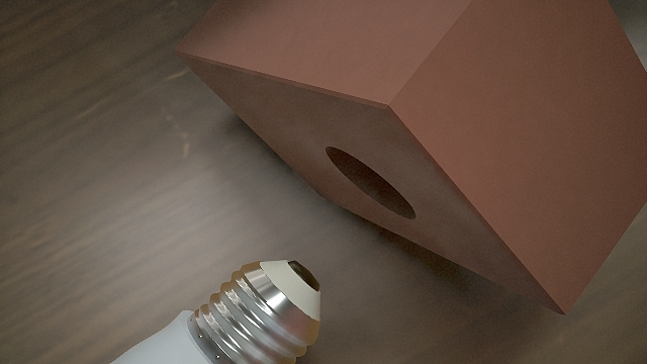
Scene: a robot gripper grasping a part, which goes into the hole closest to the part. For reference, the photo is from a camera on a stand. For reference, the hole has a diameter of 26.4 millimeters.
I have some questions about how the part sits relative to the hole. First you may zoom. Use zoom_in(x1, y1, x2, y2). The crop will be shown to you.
zoom_in(150, 30, 480, 360)
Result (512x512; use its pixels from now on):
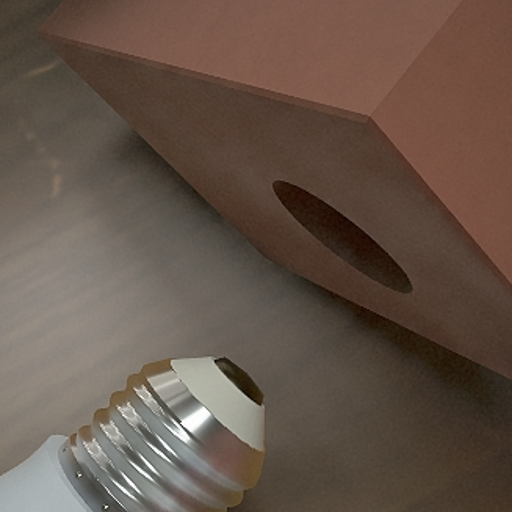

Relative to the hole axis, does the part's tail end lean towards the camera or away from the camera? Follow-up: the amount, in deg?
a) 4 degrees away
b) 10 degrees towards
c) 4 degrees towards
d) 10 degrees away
d

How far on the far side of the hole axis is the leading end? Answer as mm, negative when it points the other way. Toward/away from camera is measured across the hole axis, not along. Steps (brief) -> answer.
Leading end at (247, 373), hole at (341, 237)
Gap along the axis ≈ 24.3 mm
Pushed straight in, it lands at (344, 248)
Its miss has a component of 6.7 px away from the camera
Scale that way ≈ 1.31 px/mm
Offset = 6.7 / 1.31 = 5.1 mm
=> 5.1

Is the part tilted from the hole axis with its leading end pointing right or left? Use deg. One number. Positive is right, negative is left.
5

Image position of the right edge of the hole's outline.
(411, 292)

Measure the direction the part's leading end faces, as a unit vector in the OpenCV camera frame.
[0.69, -0.72, -0.01]

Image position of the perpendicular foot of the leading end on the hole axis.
(240, 365)
